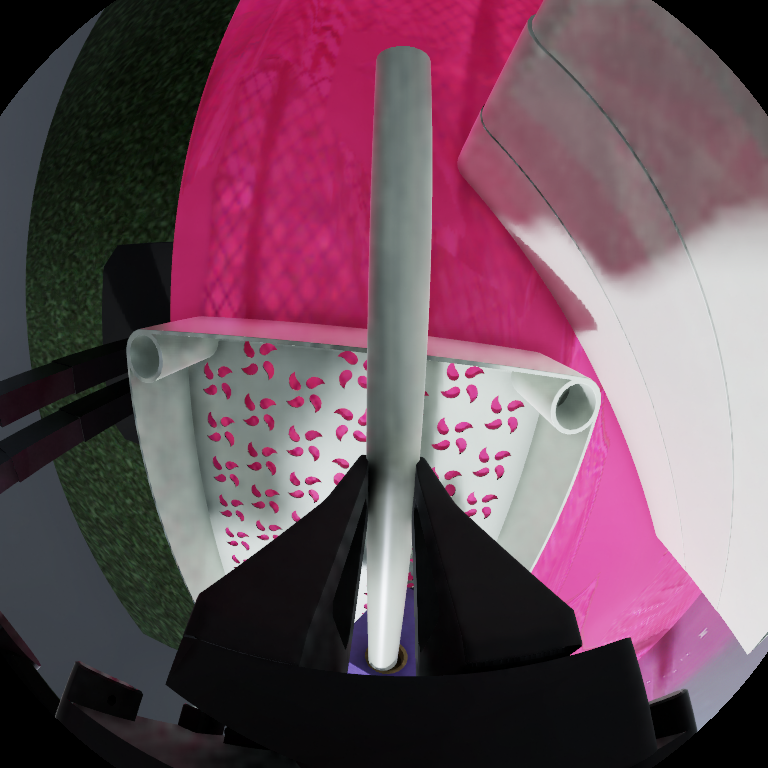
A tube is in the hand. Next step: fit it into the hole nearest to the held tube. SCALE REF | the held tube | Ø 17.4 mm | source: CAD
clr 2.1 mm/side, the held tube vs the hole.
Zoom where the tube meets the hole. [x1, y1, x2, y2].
[320, 600, 430, 710]
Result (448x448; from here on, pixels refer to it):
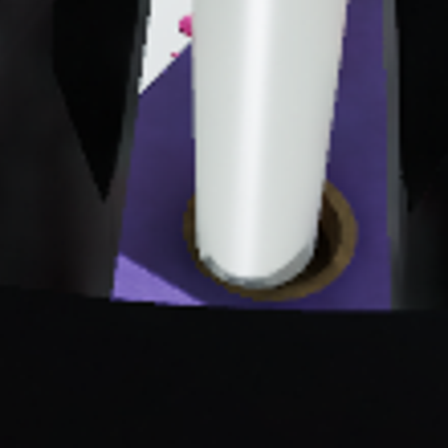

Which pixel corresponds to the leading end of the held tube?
(255, 240)

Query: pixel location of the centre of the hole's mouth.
(270, 229)

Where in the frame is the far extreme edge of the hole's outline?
(285, 174)

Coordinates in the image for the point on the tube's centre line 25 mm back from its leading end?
(260, 171)

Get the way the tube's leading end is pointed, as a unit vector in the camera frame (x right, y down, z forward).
[-0.02, 0.96, 0.28]

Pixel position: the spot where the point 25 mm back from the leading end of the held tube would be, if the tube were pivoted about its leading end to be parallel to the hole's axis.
(274, 172)

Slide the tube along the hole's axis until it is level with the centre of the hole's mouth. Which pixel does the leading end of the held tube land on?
(255, 243)

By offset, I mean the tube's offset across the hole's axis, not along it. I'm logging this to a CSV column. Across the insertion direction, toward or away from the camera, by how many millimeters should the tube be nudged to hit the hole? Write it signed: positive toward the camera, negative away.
-3

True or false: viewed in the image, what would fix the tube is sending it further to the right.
True

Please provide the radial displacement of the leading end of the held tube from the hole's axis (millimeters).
4
